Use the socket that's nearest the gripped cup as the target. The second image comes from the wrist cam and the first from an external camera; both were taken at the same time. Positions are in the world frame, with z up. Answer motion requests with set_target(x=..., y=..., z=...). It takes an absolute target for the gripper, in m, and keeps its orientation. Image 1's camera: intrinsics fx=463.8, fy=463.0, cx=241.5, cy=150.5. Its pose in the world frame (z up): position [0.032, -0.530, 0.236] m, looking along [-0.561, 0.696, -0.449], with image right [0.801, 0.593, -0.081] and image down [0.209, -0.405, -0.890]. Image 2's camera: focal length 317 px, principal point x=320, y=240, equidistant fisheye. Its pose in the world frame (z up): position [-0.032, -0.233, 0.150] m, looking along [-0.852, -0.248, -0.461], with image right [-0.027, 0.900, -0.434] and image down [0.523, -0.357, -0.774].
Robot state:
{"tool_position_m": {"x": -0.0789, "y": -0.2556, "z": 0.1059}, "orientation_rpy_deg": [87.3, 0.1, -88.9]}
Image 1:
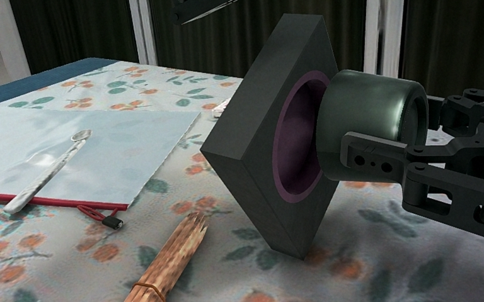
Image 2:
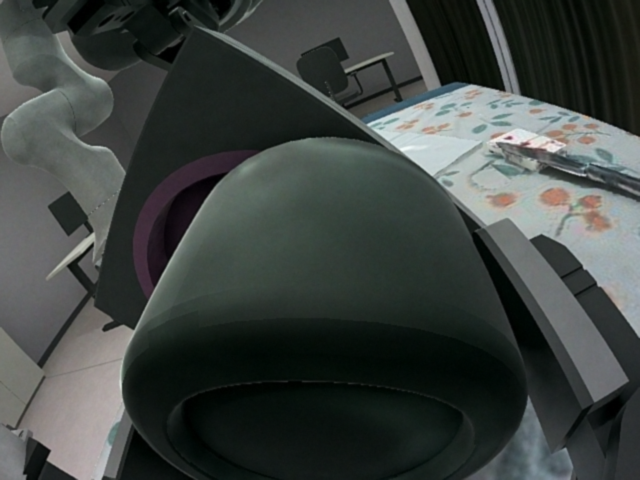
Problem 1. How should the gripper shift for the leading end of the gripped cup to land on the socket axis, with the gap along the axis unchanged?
set_target(x=-0.0781, y=-0.2812, z=0.1048)
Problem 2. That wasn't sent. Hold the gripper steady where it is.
set_target(x=-0.0789, y=-0.2556, z=0.1059)
